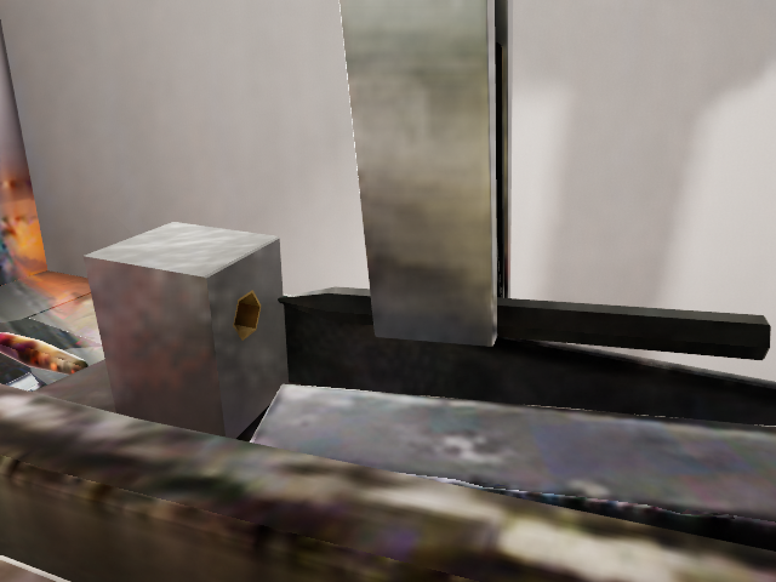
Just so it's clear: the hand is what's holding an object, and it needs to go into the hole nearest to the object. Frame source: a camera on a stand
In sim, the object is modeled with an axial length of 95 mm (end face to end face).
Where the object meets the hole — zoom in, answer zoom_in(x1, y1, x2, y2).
zoom_in(200, 220, 380, 400)
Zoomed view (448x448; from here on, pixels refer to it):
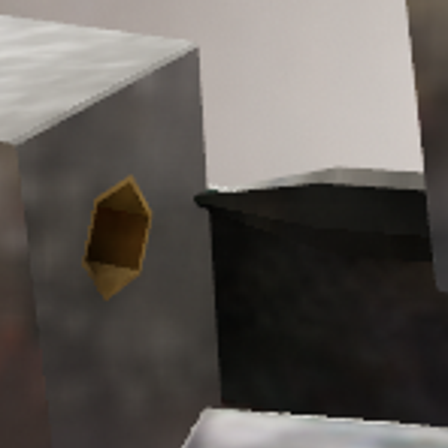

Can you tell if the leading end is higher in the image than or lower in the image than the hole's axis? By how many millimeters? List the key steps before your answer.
Leading end at x=195, y=199, hole at x=118, y=237
Gap along the axis ≈ 6.1 mm
Pushed straight in, it lands at x=138, y=188
Its miss has a component of 51.9 px toward the top of the picture
Scale that way ≈ 10.77 px/mm
Offset = 51.9 / 10.77 = 4.8 mm
Answer: Higher, 4.8 mm

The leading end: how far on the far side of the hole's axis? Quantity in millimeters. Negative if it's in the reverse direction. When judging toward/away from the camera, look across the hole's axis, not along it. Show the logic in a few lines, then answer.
Leading end at x=195, y=199, hole at x=118, y=237
Gap along the axis ≈ 6.1 mm
Pushed straight in, it lands at x=138, y=188
Its miss has a component of 9.8 px further from the camera
Scale that way ≈ 5.83 px/mm
Offset = 9.8 / 5.83 = 1.7 mm
Answer: +1.7

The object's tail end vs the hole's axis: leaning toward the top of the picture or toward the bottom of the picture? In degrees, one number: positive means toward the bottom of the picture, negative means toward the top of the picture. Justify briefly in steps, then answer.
Leading end at x=195, y=199
10 mm back along its center line: x=293, y=206
If it were straight, that would be at x=293, y=216
The difference has a component of 9.6 px toward the top of the picture
At about 11.12 px/mm, that's 9.6 / 11.12 = 0.9 mm
Its tail end leans asin(0.9 / 10) = 5° that way, so its leading end points toward the bottom of the picture
Answer: -5

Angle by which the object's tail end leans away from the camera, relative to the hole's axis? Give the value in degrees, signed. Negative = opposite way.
-2
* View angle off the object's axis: 59 degrees
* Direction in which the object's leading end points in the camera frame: [-0.94, -0.06, 0.34]
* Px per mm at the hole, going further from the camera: 5.9
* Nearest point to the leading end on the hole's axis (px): x=176, y=248
